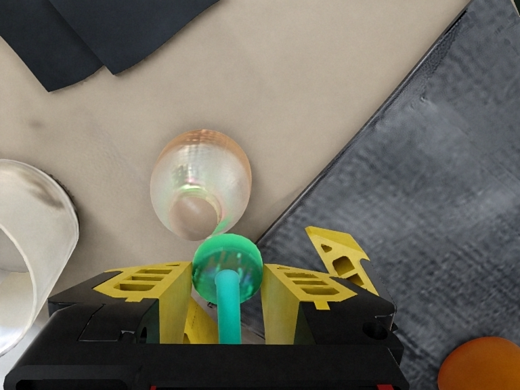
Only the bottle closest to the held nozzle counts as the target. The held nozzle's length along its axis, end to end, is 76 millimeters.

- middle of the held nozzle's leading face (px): (227, 262)
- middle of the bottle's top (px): (193, 219)
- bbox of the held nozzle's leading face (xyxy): [193, 232, 261, 290]
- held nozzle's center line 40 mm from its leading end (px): (226, 327)
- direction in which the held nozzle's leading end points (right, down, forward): [-0.08, -0.39, 0.92]
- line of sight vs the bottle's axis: 24°
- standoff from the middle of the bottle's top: 19.4 mm
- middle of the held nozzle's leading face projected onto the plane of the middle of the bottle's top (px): (227, 243)
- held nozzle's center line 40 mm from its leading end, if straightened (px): (228, 320)

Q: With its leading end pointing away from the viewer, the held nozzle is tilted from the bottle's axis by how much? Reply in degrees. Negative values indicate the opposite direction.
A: -4

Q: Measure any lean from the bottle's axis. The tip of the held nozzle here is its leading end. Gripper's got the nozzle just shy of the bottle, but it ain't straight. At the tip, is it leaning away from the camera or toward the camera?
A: Toward

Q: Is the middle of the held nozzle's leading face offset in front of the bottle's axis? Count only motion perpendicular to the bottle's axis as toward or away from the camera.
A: no

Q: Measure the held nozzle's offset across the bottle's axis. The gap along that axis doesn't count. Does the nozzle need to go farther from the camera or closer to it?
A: Closer to the camera, by 12.0 mm.

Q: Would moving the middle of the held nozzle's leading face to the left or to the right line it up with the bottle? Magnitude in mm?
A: left, 18.2 mm
